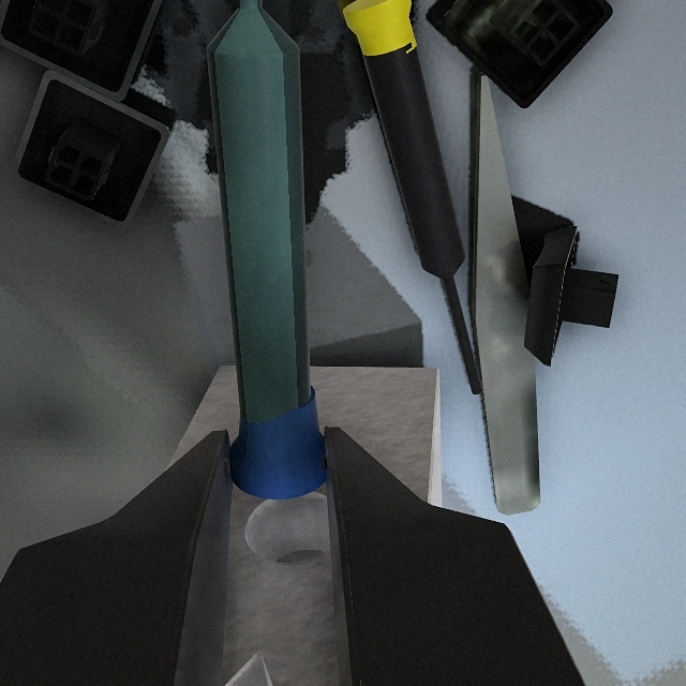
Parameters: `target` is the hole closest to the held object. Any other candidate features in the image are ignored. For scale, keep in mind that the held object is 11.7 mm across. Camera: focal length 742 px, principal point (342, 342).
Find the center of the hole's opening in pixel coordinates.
(294, 524)
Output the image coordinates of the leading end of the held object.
(280, 472)
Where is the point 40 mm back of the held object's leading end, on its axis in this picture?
(260, 124)
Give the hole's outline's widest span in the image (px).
100 px
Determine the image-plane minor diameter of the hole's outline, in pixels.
72 px
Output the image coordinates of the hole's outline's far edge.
(288, 491)
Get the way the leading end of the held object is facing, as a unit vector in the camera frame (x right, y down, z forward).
[0.00, 0.87, 0.49]
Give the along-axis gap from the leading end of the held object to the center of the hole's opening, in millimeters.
10 mm
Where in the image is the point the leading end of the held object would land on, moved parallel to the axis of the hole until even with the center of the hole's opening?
(291, 534)
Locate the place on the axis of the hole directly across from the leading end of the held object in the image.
(284, 463)
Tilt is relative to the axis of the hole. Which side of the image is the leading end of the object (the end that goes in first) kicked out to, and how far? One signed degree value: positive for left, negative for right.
5°
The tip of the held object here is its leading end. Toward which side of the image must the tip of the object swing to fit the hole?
Right
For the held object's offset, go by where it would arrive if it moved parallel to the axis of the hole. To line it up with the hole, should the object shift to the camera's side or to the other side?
the other side
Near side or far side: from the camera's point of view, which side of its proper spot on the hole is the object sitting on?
Near side
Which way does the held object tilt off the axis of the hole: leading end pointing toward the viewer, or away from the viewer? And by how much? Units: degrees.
Toward, 1 deg
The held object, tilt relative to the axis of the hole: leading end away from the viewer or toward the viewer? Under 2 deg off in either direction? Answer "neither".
neither
